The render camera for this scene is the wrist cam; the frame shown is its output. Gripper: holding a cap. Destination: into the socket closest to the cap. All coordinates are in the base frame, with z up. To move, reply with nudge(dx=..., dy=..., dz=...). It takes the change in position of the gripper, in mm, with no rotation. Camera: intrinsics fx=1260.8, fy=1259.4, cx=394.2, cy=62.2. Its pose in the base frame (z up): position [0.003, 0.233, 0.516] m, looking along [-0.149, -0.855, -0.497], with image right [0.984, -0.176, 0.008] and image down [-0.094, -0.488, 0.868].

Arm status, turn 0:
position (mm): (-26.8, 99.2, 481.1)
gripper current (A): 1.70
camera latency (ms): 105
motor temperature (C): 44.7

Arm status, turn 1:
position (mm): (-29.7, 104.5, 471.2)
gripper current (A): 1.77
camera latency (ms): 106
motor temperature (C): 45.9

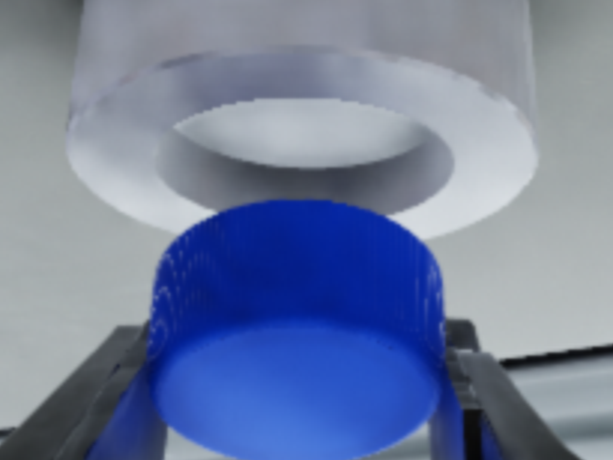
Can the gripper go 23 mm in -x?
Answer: nudge(dx=-23.0, dy=0.0, dz=0.0)

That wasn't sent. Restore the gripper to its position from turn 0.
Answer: nudge(dx=2.9, dy=-5.3, dz=9.9)

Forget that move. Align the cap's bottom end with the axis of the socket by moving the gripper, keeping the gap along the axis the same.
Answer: nudge(dx=-0.5, dy=-2.5, dz=0.0)
